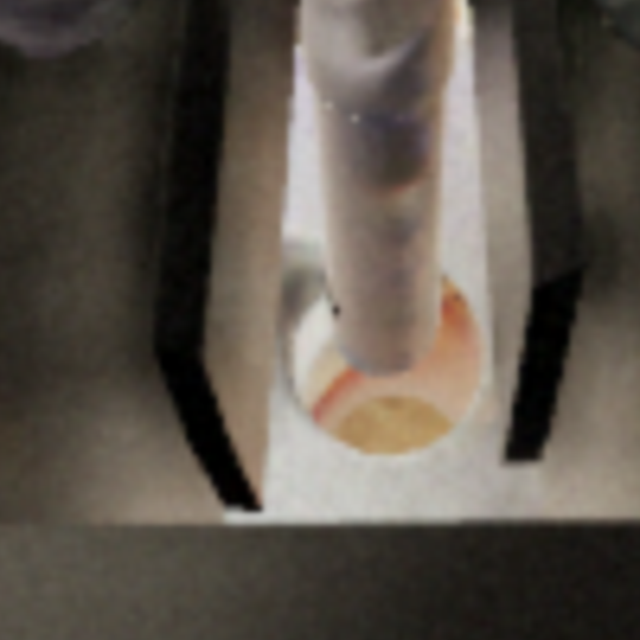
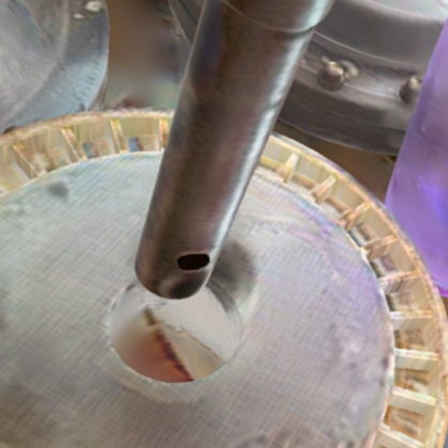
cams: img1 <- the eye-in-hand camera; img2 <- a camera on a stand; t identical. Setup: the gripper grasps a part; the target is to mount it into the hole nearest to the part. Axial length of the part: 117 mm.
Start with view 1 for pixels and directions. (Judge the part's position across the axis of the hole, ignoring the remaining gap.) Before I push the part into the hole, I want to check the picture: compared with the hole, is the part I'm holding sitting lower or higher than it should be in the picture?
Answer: lower
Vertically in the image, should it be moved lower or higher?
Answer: Higher
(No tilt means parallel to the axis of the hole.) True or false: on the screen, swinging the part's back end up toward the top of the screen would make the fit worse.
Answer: True
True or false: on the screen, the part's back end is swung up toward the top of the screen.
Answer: True
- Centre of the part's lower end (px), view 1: (384, 324)
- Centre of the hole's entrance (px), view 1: (387, 351)
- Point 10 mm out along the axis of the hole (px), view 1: (386, 332)
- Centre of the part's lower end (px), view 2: (172, 268)
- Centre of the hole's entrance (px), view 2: (177, 324)
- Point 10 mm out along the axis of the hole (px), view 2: (179, 301)
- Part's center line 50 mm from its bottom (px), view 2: (234, 89)
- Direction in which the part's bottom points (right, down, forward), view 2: [-0.41, 0.51, 0.76]
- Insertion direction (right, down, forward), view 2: [-0.30, 0.53, 0.79]
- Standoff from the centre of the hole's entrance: 22 mm
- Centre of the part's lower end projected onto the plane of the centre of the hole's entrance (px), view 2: (167, 323)
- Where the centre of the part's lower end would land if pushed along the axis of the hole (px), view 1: (387, 366)
